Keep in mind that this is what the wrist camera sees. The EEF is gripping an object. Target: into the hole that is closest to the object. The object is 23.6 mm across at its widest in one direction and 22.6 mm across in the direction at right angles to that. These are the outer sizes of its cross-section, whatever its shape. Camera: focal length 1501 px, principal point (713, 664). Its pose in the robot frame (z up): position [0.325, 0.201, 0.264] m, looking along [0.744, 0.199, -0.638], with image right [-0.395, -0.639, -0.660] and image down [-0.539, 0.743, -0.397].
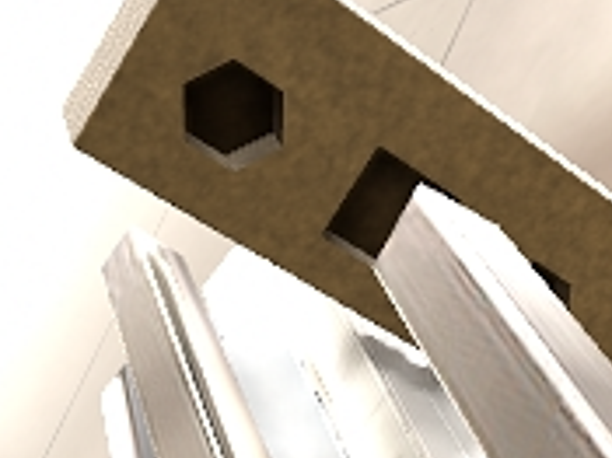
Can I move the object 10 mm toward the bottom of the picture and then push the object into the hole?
No. Turn the object 5 degrees clockwise, as seen from its tail end. Then make that move, and push it straight in.
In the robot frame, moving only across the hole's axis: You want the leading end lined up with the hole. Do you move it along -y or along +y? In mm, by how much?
7 mm +y
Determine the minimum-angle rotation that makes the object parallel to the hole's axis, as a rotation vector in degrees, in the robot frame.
[0, -1, 1]
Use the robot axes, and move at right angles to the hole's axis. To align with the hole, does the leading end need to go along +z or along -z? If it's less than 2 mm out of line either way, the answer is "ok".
-z
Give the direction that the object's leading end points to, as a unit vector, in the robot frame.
[1.00, -0.01, -0.02]
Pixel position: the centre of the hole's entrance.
(392, 218)
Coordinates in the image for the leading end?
(436, 248)
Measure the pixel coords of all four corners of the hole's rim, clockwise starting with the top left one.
(378, 144), (463, 201), (406, 288), (320, 235)
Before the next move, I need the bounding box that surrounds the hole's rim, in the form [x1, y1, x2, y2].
[320, 144, 463, 288]
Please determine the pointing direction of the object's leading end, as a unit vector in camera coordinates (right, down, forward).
[-0.37, -0.54, 0.76]
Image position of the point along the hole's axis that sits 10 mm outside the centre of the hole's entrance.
(401, 230)
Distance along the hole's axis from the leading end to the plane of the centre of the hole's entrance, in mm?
54 mm
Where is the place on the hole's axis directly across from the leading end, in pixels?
(444, 288)
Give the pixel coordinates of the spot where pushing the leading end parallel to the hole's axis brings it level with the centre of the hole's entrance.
(384, 181)
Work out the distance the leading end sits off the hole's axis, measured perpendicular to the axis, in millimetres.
10
